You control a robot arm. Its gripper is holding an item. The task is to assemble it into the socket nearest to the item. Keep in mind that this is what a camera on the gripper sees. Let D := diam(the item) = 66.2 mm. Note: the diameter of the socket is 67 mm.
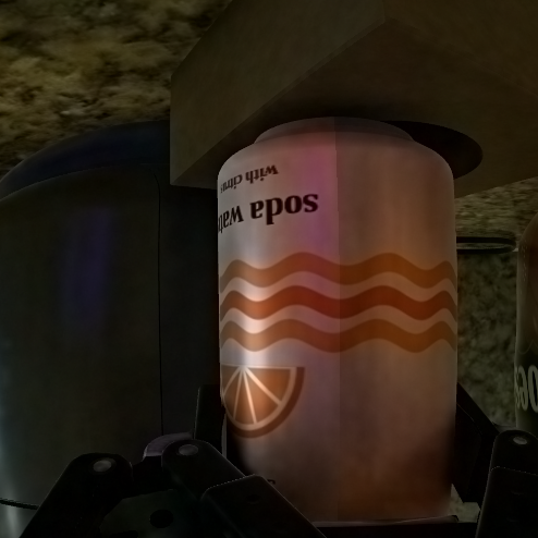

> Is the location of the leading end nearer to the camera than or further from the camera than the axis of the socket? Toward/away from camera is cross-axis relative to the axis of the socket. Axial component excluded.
Nearer

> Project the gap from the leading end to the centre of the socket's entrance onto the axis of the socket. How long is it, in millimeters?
3.1 mm

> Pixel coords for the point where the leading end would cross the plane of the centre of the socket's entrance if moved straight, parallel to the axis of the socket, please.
(333, 135)

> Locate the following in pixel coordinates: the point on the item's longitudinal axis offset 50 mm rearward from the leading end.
(338, 316)

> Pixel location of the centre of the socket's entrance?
(380, 161)

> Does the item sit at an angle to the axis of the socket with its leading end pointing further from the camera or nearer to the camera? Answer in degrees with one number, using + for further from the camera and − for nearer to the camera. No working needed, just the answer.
-3

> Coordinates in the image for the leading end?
(334, 145)

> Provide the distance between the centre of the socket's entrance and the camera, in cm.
19.0 cm

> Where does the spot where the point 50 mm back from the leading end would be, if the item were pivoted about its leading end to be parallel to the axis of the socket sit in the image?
(342, 316)

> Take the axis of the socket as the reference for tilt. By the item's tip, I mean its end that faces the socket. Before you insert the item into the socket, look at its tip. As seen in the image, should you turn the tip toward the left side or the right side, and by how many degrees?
The left side, 2 degrees

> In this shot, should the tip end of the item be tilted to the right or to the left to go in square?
It should be tilted to the left.

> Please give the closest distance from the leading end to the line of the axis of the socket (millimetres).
28.0 mm
